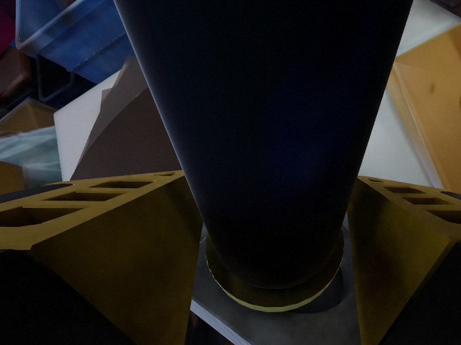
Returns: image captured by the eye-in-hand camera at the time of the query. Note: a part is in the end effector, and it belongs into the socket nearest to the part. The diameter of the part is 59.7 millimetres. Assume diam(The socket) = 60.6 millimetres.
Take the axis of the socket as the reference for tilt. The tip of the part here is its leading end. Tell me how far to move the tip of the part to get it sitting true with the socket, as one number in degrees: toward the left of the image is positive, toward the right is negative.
4°
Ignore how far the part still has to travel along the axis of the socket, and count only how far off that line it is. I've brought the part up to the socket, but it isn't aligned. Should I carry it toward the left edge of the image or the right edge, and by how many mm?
The right edge, 13.5 mm
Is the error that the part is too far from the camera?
No
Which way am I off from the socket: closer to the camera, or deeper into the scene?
Closer to the camera.
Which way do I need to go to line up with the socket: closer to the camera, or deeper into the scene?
Deeper into the scene.
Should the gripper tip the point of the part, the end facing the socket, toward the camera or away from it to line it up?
Toward the camera
